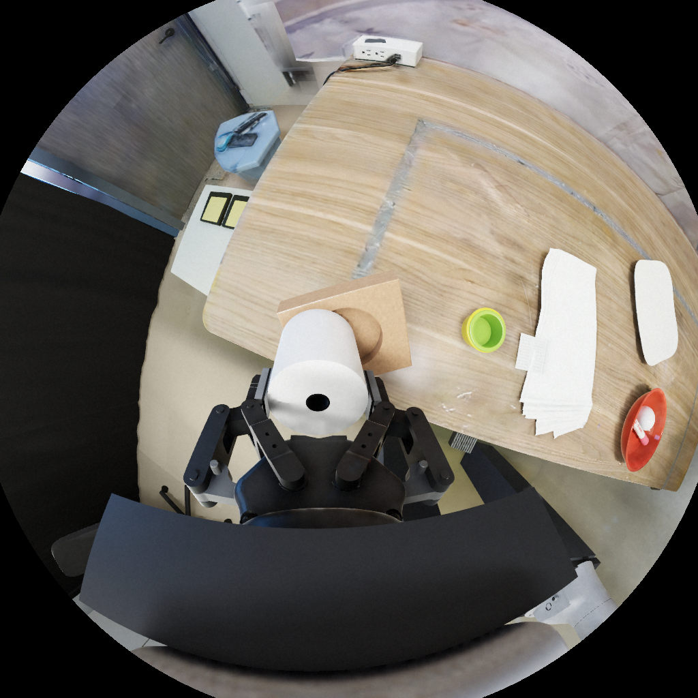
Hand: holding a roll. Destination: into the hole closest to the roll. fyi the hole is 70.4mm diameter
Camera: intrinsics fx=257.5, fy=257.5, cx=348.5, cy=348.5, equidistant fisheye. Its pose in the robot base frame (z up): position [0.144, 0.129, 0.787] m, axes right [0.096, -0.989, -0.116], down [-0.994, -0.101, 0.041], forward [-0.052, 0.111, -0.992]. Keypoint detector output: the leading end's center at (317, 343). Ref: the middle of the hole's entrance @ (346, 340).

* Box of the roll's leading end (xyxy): [280, 308, 354, 373]
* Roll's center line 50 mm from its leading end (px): (317, 375)
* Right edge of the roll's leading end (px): (354, 340)
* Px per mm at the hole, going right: 1.0
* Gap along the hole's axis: 5 mm
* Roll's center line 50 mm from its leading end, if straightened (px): (318, 378)
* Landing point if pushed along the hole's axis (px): (317, 340)
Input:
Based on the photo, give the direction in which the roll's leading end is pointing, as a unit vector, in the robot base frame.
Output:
[0.46, 0.25, -0.85]
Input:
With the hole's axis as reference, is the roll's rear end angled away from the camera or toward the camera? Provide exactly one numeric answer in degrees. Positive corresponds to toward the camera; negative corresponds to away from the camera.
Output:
+3
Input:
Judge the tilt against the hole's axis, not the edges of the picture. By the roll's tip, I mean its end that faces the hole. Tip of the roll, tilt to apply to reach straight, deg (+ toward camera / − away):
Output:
3°
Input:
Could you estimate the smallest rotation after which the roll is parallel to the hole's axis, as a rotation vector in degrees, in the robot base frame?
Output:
[1, -3, -1]
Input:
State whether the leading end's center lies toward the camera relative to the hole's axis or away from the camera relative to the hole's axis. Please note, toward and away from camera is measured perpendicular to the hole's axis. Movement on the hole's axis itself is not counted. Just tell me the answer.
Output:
Toward
